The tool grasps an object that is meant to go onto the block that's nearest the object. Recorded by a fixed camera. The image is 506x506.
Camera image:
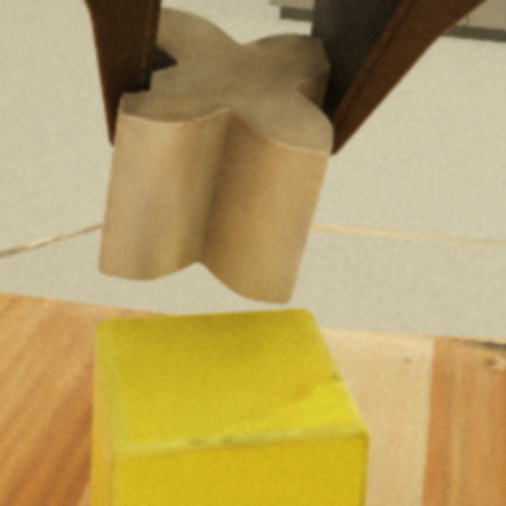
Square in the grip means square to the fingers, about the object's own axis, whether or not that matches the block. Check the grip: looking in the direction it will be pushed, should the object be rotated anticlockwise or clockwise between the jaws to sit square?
It should be rotated anticlockwise between the jaws.

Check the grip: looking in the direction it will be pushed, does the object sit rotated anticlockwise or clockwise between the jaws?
It sits rotated clockwise between the jaws.

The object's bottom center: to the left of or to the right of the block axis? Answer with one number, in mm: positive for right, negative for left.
-3.3

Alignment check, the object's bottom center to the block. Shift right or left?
Right

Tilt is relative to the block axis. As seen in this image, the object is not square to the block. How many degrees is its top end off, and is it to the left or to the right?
6.7 degrees, to the right

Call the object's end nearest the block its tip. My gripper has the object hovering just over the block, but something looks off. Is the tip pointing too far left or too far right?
Too far left.

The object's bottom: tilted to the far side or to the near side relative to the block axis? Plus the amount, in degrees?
18.0° to the far side

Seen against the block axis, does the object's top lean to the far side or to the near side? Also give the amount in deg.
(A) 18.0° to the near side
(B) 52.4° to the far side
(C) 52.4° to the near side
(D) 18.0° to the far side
A

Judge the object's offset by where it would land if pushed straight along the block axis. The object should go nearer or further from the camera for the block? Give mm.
Nearer, 19.8 mm.

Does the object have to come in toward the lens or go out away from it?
in

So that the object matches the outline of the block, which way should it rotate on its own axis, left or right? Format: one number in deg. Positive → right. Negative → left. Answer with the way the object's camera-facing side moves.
+13.2

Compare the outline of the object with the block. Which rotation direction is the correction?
Counterclockwise

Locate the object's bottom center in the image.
[204, 227]

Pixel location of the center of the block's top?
[224, 368]

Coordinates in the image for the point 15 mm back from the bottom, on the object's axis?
[222, 138]

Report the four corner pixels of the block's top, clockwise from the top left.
[95, 316], [311, 304], [372, 428], [114, 451]

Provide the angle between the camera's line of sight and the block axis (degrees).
59.2

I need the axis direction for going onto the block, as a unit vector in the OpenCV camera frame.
[-0.09, 0.94, 0.33]

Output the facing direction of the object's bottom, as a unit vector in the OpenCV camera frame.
[-0.23, 0.78, 0.58]

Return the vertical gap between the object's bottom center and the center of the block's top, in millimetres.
9.2

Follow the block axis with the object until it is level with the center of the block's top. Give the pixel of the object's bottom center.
[202, 290]

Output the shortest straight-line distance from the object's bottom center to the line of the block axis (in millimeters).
20.1
